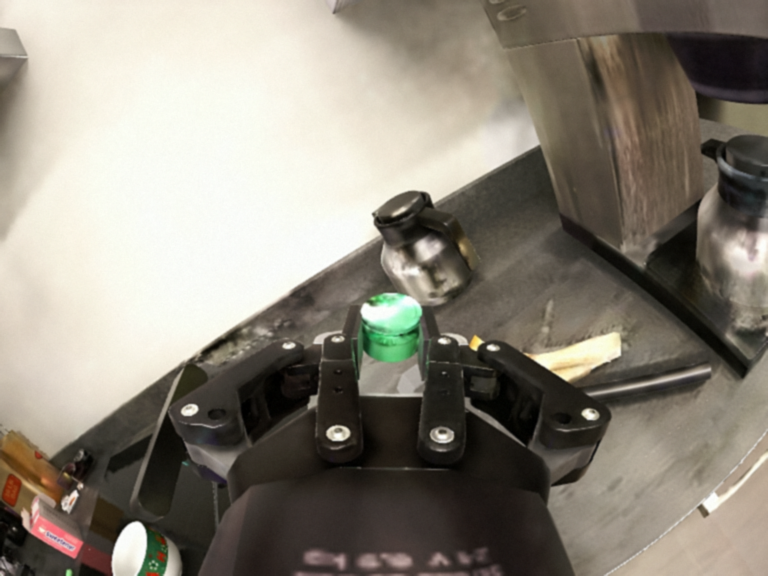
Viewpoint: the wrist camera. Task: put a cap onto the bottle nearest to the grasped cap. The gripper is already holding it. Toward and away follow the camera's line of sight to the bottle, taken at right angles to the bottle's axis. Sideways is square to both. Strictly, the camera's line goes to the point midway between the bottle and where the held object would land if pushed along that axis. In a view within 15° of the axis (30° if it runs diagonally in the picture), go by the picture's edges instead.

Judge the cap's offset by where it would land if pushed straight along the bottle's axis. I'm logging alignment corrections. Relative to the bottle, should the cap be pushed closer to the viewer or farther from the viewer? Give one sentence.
It should be pushed closer to the viewer.
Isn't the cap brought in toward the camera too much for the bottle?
No
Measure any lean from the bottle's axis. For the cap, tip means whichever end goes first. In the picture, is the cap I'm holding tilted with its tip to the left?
Yes
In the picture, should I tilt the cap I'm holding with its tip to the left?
No
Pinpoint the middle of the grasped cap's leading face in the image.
(390, 341)
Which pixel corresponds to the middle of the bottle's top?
(417, 381)
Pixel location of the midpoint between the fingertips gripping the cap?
(390, 322)
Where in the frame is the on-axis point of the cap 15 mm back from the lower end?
(390, 318)
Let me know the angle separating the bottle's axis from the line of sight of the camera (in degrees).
44°
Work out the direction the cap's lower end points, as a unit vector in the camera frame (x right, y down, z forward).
[0.01, 0.82, 0.57]
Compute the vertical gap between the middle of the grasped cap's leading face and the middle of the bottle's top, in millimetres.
30.8 mm
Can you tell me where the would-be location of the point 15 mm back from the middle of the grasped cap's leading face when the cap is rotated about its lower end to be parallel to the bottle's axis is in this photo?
(376, 321)
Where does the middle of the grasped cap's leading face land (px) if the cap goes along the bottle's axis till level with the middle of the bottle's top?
(415, 375)
